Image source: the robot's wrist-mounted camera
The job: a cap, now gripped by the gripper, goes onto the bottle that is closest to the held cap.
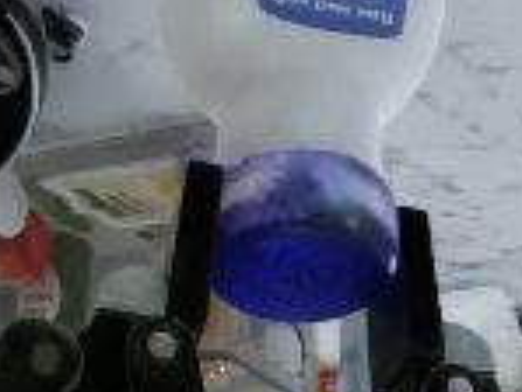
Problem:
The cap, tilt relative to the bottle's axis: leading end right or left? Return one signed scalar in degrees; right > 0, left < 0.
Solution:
1
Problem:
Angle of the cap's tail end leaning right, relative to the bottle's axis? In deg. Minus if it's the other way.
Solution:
-1
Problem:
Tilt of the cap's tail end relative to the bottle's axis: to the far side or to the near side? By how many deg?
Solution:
Near side, 14°
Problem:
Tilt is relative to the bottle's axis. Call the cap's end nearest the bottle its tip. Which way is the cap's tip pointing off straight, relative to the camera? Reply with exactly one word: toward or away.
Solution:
away
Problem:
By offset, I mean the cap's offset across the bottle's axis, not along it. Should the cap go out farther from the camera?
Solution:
Yes
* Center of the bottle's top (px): (298, 191)
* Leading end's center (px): (299, 213)
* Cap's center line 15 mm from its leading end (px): (298, 272)
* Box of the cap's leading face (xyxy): [204, 148, 396, 267]
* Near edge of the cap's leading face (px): (300, 146)
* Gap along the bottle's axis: 0.68 cm
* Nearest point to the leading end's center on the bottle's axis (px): (298, 219)
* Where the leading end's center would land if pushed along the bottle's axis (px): (299, 184)
